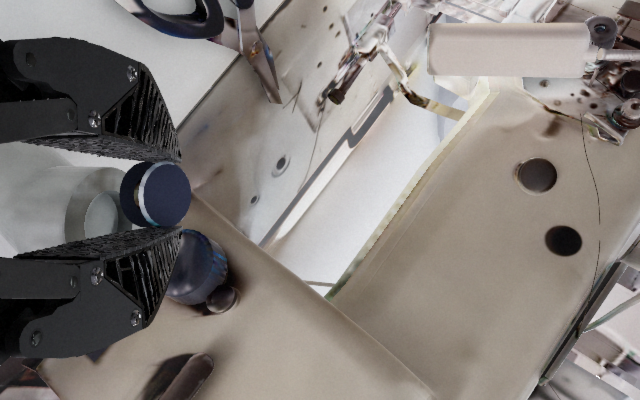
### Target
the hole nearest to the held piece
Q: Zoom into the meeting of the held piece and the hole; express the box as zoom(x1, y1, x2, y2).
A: zoom(20, 40, 250, 270)
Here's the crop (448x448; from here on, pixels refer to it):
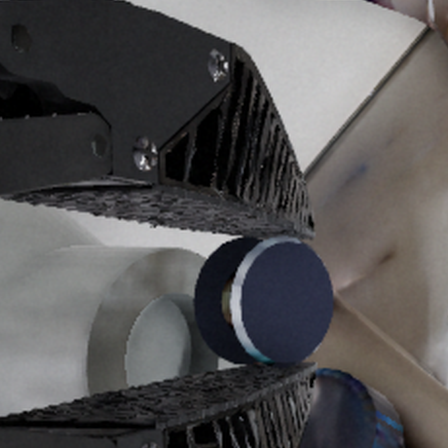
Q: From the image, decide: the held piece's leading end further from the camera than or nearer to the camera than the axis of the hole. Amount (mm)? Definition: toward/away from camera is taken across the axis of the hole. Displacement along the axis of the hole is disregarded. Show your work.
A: Leading end at [243, 300], hole at [175, 356]
Gap along the axis ≈ 18.8 mm
Pushed straight in, it lands at [170, 298]
Its miss has a component of 9.1 px nearer to the camera
Scale that way ≈ 3.54 px/mm
Offset = 9.1 / 3.54 = 2.6 mm
Answer: nearer, 2.6 mm
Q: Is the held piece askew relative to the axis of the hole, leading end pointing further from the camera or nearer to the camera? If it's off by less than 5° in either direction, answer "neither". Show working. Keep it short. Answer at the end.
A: Leading end at [243, 300]
10 mm back along its center line: [278, 302]
If it were straight, that would be at [285, 302]
The difference has a component of 6.4 px nearer to the camera
At about 3.23 px/mm, that's 6.4 / 3.23 = 2.0 mm
Its rear end leans asin(2.0 / 10) = 12° that way, so its leading end points further from the camera
Answer: further
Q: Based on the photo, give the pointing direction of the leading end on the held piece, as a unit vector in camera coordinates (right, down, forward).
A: [-0.85, -0.03, 0.52]
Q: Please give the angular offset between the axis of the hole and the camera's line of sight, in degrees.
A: 47°
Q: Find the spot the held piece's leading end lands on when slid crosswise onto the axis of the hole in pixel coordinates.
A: [248, 361]
